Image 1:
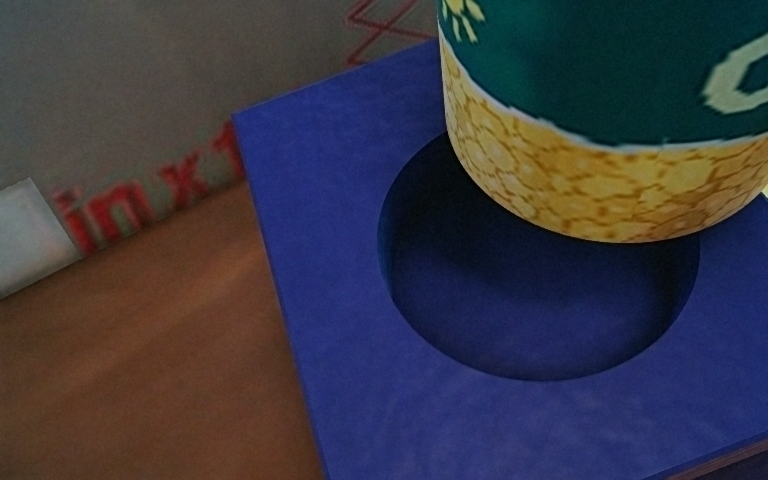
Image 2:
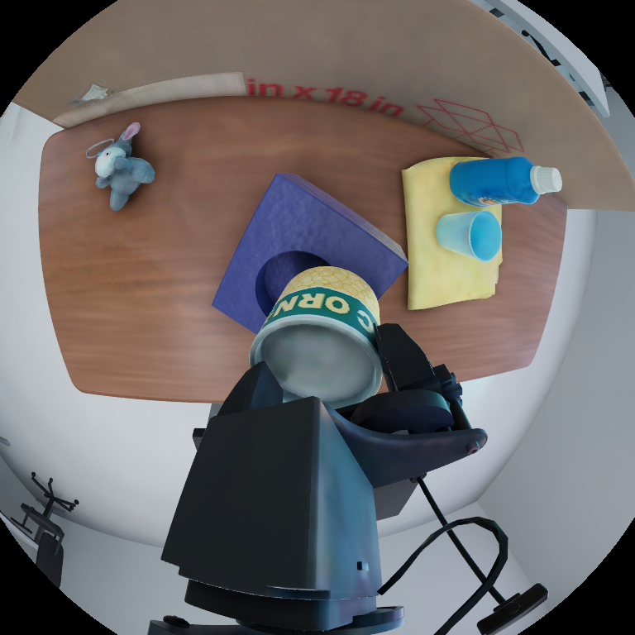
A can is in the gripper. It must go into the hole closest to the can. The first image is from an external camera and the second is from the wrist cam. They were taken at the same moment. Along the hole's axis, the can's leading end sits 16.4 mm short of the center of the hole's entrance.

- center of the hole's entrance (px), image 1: (529, 228)
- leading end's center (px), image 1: (606, 104)
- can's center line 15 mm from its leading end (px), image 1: (621, 48)
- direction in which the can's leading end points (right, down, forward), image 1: [0.15, 0.48, 0.87]
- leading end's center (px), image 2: (329, 312)
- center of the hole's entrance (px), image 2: (298, 295)
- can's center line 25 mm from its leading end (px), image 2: (323, 334)
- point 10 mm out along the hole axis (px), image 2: (295, 302)
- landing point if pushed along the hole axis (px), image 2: (332, 300)
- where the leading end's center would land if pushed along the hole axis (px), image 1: (595, 154)

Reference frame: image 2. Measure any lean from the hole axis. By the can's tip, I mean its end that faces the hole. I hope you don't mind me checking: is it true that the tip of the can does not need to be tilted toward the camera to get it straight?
Yes

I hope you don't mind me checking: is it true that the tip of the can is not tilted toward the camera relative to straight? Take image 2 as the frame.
No

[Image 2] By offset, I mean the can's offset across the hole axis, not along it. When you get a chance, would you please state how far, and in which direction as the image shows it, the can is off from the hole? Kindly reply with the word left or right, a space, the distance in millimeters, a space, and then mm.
right 23.5 mm

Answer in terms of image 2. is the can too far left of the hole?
no

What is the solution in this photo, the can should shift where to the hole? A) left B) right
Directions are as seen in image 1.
A

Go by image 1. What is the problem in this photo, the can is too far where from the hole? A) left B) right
B

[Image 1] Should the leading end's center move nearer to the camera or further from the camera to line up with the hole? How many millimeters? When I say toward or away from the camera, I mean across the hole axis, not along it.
nearer, 21.5 mm
